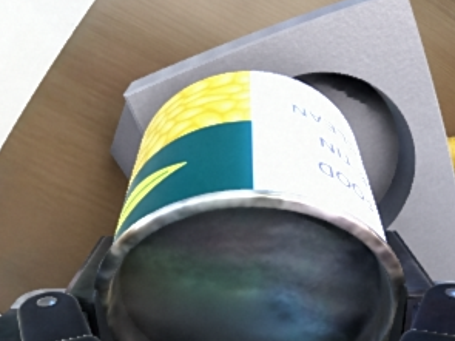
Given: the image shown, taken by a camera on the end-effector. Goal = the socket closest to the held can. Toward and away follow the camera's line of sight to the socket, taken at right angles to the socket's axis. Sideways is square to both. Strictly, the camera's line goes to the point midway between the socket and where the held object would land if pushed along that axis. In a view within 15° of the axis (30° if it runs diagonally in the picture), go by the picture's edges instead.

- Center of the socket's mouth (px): (321,171)

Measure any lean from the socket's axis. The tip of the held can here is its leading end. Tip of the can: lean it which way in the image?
Left

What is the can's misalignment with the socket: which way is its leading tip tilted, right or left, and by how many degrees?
Right, 10 degrees
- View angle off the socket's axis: 23°
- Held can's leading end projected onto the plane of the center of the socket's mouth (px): (245,158)
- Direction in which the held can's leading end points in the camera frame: [0.00, -0.63, 0.78]
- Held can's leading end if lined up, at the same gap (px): (329,186)
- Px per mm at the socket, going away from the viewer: 2.9
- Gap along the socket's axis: 12.7 mm

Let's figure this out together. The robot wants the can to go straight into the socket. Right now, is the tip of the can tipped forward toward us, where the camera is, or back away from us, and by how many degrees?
Forward toward us, 12 degrees.

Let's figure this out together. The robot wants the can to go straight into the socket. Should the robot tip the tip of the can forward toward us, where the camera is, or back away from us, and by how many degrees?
Back away from us, 12 degrees.

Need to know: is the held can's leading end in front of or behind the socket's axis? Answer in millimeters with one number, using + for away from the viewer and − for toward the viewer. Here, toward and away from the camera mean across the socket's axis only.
-14.3
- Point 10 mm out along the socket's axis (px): (327,183)
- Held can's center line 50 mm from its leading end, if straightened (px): (268,253)

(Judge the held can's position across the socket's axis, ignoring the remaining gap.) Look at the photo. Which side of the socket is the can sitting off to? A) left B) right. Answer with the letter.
A

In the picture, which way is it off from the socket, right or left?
left
